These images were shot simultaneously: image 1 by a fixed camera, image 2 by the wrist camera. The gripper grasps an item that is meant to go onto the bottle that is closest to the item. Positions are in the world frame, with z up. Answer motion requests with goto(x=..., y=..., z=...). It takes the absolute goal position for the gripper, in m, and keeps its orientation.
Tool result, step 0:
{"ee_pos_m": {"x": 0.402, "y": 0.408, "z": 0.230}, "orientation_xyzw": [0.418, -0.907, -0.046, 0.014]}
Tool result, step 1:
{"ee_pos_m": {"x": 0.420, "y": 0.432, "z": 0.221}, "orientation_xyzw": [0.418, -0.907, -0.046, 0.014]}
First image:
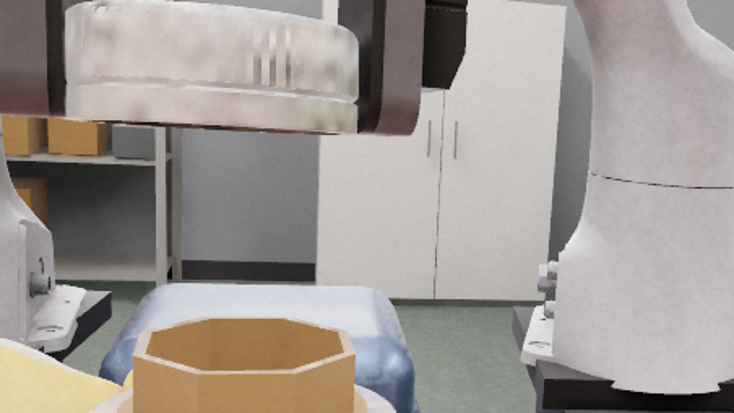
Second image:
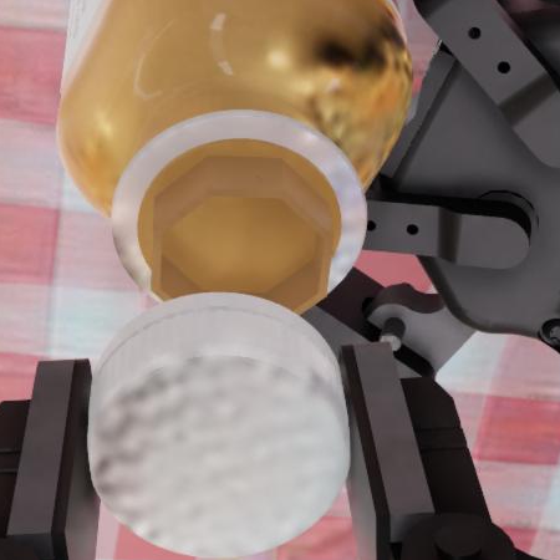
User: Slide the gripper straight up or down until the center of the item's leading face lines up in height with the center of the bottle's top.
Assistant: goto(x=0.420, y=0.432, z=0.192)
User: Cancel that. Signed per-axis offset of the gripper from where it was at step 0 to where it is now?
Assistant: {"x": 0.018, "y": 0.024, "z": -0.009}
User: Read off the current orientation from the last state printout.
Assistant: [0.418, -0.907, -0.046, 0.014]
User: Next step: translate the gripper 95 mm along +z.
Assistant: goto(x=0.420, y=0.432, z=0.316)
